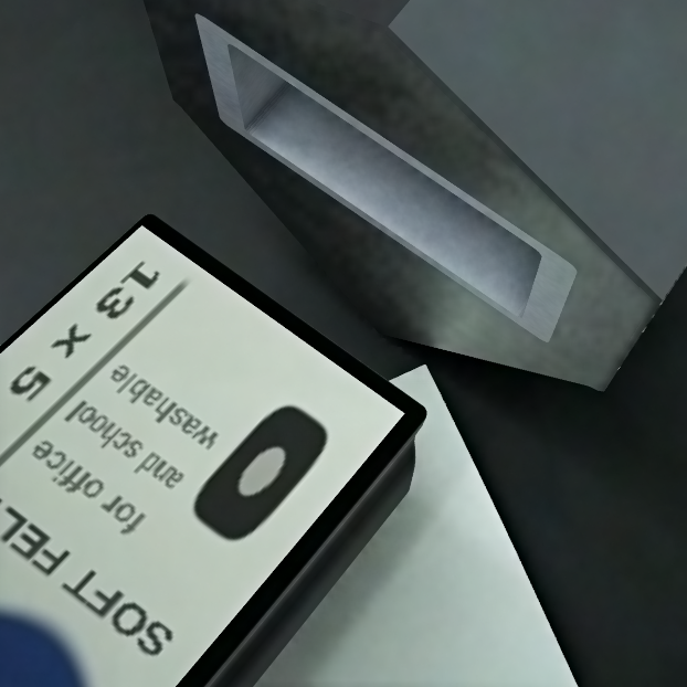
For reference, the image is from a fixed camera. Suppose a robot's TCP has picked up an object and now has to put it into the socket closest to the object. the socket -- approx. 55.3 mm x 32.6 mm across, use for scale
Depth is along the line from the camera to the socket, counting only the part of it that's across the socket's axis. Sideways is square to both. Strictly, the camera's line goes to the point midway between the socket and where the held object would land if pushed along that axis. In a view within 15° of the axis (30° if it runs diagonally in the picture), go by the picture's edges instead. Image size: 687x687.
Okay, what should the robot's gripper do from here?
Tilt the object's back end 5° to the right and 11° further from the camera, pivoting on its leading end. Roll it 4° clockwise, as seen from its back end. Shift the object 3.8 mm to the left and 9.3 mm nearer to the camera. Then slide it straight in.

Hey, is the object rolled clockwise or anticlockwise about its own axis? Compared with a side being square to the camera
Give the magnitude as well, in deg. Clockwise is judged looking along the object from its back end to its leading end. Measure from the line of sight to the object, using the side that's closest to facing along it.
Anticlockwise, 17°

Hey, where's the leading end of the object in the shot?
(285, 350)

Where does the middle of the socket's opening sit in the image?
(381, 187)

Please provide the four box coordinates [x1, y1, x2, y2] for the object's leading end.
[150, 205, 432, 488]

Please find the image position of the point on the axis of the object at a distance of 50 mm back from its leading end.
(32, 619)

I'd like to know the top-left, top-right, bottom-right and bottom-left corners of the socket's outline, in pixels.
(226, 40), (544, 254), (521, 319), (244, 130)

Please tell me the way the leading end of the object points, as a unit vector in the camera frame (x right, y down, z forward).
[0.55, -0.61, 0.58]

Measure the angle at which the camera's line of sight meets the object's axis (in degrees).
69°

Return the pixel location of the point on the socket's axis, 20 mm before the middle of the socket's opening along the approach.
(299, 290)

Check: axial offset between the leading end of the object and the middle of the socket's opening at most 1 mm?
No

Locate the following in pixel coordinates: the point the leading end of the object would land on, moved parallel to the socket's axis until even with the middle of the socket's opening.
(390, 216)

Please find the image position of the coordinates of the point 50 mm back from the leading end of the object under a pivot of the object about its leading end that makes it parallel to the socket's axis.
(56, 644)
